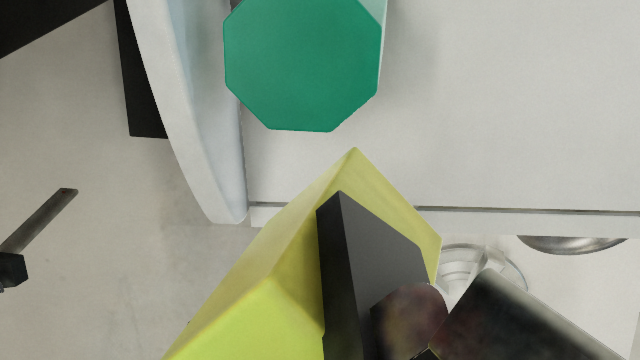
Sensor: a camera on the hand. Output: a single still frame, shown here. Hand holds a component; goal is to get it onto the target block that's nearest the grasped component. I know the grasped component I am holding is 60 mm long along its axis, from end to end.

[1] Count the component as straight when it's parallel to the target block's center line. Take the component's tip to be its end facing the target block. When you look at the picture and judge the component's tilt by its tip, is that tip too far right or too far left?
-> The tip is too far right.
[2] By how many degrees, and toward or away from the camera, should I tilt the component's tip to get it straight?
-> 4 degrees, toward the camera.
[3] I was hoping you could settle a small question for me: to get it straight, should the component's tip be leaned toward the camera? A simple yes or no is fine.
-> Yes
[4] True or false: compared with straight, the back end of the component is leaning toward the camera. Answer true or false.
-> true
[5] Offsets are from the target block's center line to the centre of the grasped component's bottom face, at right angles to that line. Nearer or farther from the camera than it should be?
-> farther
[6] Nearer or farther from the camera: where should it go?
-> nearer
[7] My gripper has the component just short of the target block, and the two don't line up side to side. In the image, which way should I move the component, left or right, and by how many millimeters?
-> Left, 21.6 mm
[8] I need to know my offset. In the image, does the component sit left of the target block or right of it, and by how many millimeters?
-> Right of it, 21.6 mm
